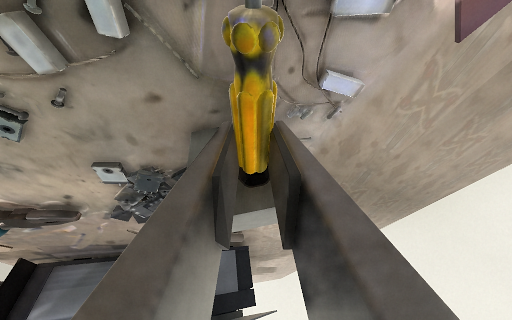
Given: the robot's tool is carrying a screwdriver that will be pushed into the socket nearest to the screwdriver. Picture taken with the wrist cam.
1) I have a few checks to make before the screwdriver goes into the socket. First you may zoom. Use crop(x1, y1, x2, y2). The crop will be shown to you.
crop(160, 20, 340, 200)
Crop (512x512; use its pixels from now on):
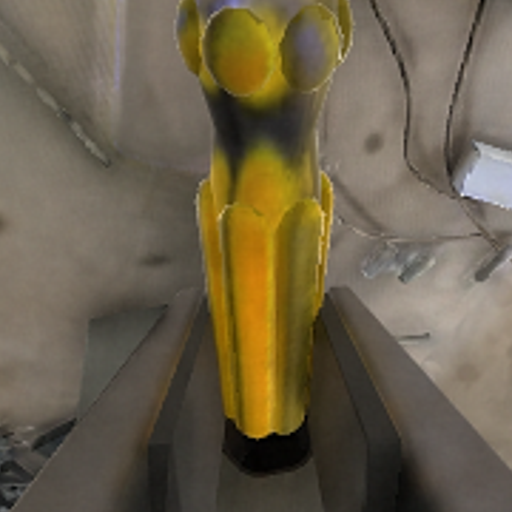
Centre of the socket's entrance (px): (269, 432)
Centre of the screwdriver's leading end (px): (266, 409)
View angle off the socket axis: 36°
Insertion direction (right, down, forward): [0.11, 0.64, 0.76]
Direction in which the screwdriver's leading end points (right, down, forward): [-0.01, 0.63, 0.77]
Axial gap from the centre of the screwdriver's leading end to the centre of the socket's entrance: 6 mm
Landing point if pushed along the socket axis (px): (269, 426)
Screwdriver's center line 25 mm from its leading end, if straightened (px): (249, 319)
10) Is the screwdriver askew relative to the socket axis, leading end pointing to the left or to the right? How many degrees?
6° left
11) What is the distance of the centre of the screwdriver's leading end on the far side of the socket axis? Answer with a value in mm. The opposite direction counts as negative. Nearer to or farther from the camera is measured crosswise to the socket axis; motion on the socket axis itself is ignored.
2
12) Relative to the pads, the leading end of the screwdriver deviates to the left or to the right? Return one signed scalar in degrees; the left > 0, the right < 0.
1
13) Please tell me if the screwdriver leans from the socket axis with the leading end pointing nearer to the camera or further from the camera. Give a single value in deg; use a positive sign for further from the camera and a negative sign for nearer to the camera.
2
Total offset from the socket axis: 2 mm
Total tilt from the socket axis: 7°
